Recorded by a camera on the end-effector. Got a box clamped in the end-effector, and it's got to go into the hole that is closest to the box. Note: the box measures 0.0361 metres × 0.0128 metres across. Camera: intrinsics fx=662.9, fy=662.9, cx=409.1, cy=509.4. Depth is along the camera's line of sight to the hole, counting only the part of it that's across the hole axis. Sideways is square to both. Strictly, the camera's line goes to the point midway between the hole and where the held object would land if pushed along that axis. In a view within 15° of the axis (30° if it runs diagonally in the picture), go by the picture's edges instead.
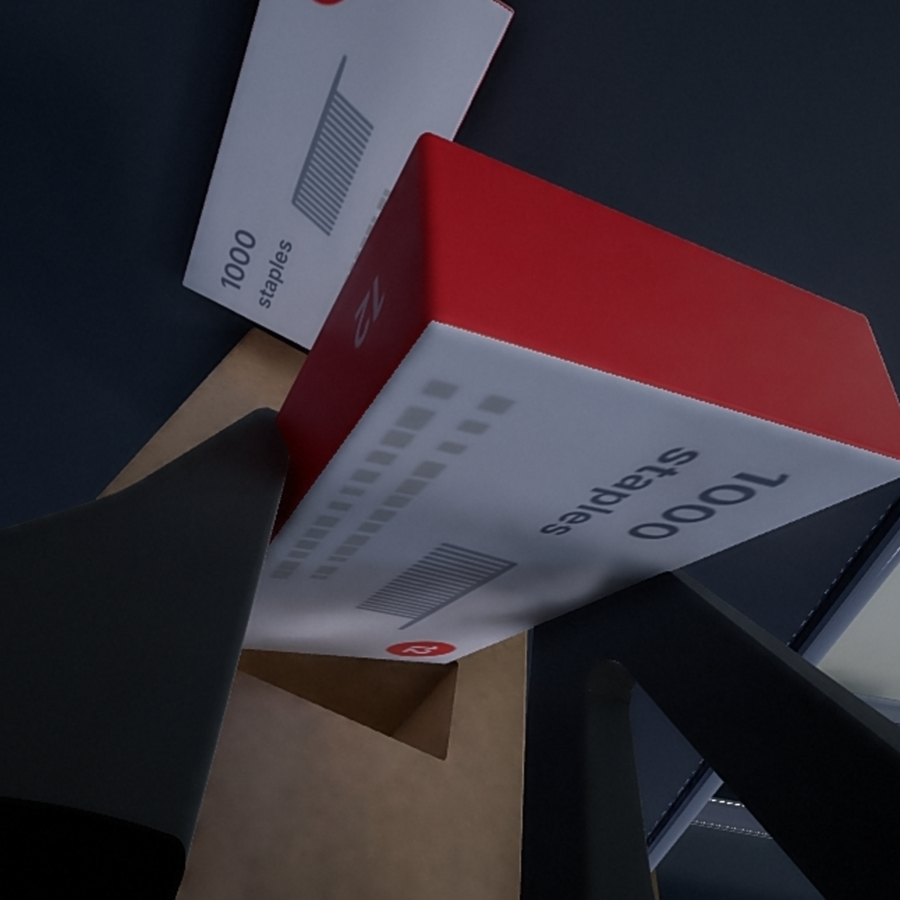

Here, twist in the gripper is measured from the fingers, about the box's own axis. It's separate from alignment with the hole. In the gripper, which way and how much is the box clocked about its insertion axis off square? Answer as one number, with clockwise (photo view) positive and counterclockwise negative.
-13°
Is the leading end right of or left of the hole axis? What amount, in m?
Left, 0.003 m
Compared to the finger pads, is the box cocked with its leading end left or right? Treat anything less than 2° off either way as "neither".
neither
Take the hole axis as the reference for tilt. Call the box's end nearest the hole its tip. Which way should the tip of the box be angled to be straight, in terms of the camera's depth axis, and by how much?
Toward the camera, 20°
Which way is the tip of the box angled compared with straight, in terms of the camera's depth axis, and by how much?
Away from the camera, 20°
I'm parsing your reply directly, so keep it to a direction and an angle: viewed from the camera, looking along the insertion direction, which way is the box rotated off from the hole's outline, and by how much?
counterclockwise 22°
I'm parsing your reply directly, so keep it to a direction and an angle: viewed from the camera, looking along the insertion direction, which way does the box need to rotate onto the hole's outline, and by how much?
clockwise 22°
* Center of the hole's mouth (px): [330, 652]
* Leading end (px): [332, 610]
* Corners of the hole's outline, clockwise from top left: [224, 550], [458, 661], [446, 762], [171, 640]
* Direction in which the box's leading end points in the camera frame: [-0.42, 0.38, 0.82]
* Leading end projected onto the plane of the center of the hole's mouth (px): [312, 639]
